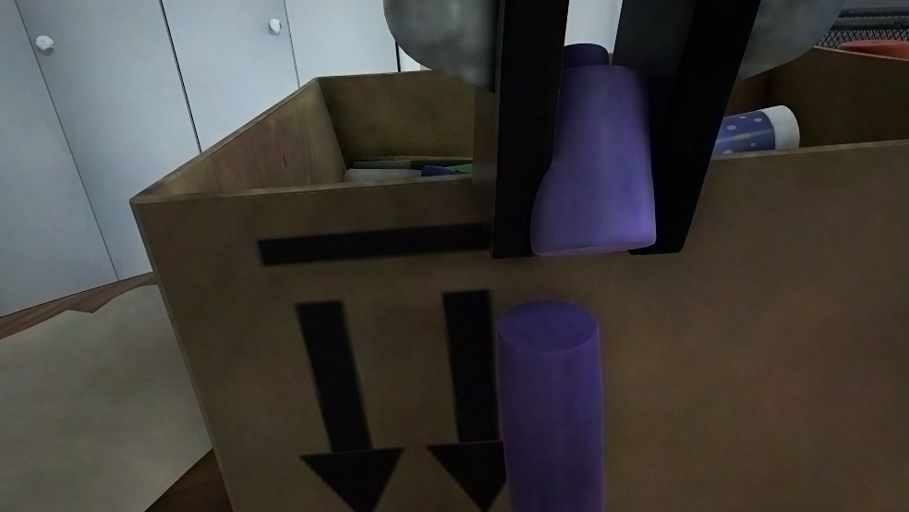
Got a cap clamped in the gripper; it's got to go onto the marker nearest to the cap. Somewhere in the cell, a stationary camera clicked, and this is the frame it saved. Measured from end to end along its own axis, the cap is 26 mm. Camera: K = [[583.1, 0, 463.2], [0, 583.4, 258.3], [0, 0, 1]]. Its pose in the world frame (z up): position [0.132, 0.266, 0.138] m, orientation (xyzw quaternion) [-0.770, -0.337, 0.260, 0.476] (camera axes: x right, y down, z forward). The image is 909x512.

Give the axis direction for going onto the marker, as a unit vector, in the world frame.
[0.00, 0.00, -1.00]
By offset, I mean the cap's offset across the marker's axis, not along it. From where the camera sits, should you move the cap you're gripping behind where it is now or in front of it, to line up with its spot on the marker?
Behind
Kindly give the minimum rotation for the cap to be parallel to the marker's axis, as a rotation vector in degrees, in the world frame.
[18, 22, 0]
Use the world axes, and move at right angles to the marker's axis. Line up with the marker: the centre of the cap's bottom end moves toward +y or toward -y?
+y
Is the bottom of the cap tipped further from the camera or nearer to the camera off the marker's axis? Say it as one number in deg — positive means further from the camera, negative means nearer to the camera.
-28
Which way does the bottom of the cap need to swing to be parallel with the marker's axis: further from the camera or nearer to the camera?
Further
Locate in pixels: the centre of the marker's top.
(546, 323)
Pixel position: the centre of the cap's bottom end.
(592, 250)
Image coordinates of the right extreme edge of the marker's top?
(598, 323)
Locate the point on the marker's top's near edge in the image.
(544, 351)
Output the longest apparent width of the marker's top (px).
102
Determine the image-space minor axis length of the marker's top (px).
53
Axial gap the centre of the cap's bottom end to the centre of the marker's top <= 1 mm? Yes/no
No
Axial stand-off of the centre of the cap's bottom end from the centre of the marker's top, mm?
15.3 mm
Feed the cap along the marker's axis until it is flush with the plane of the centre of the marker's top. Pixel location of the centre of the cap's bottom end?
(591, 349)
